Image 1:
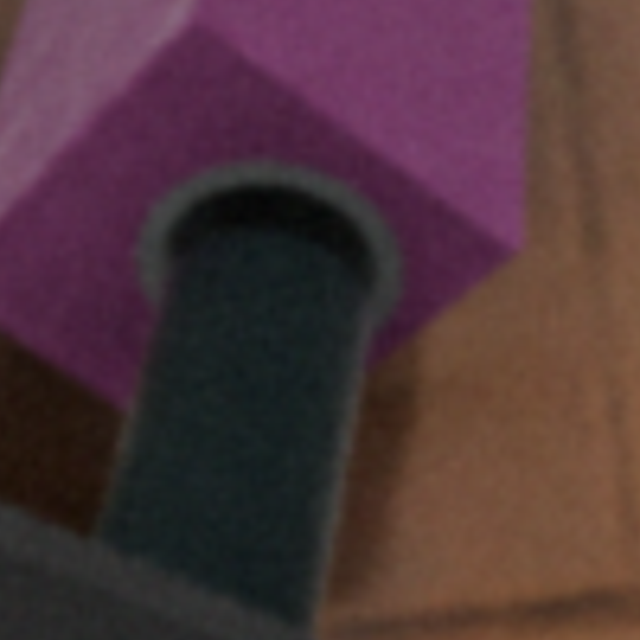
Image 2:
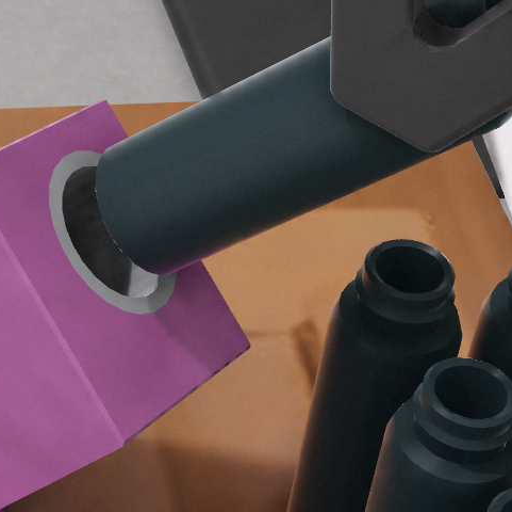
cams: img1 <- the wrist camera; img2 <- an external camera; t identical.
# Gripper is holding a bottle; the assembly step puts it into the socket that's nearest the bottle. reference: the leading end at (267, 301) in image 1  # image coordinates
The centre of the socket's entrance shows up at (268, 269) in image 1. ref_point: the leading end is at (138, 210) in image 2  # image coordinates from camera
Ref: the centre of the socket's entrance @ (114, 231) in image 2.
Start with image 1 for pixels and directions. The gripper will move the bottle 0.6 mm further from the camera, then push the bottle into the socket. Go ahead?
Not yet. Swing the bottle's tail end 2° to the right and 4° nearer to the camera, pivoting on its leading end. Then make that move, and slide it straight in.
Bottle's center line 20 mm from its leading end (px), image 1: (229, 467)
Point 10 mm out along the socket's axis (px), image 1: (256, 342)
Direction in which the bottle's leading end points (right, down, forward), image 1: [0.23, -0.72, 0.66]
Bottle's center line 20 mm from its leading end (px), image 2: (255, 155)
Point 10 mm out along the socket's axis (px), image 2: (167, 199)
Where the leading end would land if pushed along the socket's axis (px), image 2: (111, 226)
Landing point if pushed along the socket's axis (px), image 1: (273, 265)
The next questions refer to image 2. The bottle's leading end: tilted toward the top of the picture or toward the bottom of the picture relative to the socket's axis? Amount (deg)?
Up, 5°
